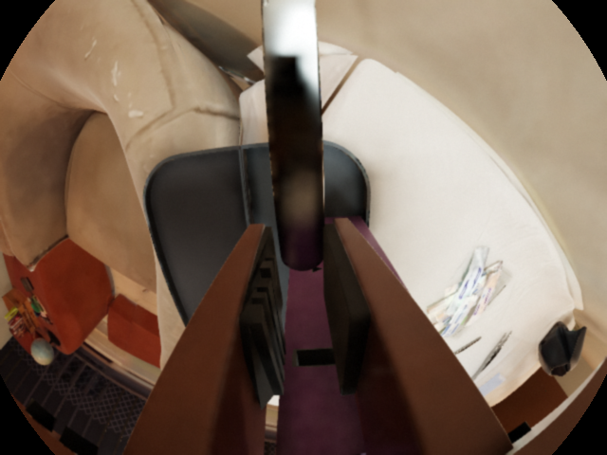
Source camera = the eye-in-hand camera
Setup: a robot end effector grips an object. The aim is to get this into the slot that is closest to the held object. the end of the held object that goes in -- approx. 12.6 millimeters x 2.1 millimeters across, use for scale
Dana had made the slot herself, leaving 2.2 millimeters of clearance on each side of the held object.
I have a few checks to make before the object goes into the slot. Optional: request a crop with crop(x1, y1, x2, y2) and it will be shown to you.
crop(190, 100, 540, 450)
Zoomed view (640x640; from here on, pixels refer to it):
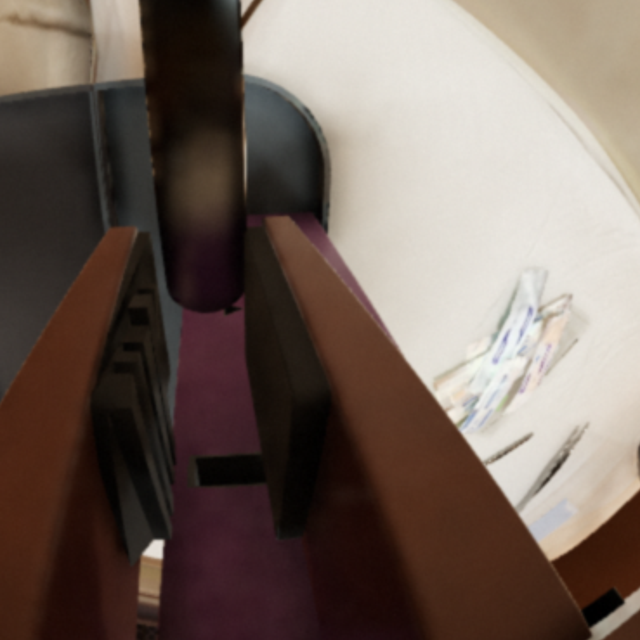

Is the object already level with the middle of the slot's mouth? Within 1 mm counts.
No
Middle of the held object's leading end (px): (208, 308)
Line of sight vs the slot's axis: 36°

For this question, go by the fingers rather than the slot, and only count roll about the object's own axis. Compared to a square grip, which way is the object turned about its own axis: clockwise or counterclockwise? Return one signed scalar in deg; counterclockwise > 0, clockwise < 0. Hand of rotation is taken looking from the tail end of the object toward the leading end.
0

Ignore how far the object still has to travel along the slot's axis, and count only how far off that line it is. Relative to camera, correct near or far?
Near

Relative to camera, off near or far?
Far
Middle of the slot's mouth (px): (244, 469)
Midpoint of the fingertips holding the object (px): (204, 301)

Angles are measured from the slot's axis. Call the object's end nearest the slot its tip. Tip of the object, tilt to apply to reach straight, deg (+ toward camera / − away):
12°

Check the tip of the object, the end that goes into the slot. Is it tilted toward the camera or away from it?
Away from it
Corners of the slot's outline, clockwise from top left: (195, 457), (290, 451), (296, 479), (194, 486)
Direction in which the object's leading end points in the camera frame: [0.04, 0.82, 0.56]
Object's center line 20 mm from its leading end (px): (201, 204)
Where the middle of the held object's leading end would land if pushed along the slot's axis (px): (215, 410)

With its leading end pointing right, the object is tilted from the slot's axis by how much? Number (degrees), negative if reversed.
-1
